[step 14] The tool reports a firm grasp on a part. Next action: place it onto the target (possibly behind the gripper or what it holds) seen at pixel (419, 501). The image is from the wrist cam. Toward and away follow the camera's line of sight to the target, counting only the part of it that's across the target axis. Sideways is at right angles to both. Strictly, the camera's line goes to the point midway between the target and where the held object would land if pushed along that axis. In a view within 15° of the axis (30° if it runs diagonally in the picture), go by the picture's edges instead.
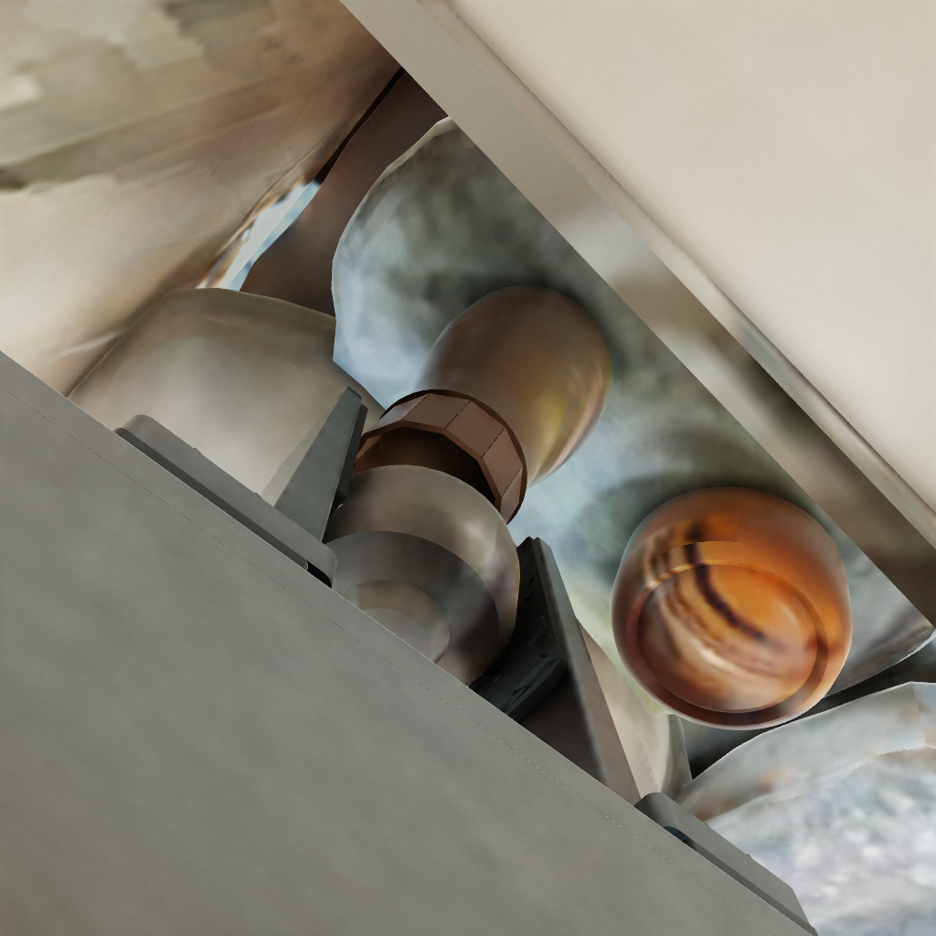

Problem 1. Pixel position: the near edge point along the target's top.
(466, 441)
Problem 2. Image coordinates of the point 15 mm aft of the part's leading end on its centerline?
(396, 605)
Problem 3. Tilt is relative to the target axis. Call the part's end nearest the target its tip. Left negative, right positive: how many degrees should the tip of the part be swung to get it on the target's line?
12°
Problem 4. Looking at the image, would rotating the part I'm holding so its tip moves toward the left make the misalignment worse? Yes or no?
Yes
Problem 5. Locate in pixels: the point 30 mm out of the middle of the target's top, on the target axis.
(362, 570)
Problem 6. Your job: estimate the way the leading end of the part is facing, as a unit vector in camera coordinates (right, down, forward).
[0.11, -0.48, 0.87]
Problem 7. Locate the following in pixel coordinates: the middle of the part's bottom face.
(410, 557)
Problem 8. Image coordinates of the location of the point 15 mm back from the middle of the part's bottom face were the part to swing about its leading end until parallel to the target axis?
(380, 597)
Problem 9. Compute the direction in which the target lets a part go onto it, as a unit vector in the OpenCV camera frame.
[0.30, -0.39, 0.87]
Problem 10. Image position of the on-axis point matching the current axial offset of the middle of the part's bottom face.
(382, 545)
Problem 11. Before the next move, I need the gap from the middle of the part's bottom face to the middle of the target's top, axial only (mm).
20.2
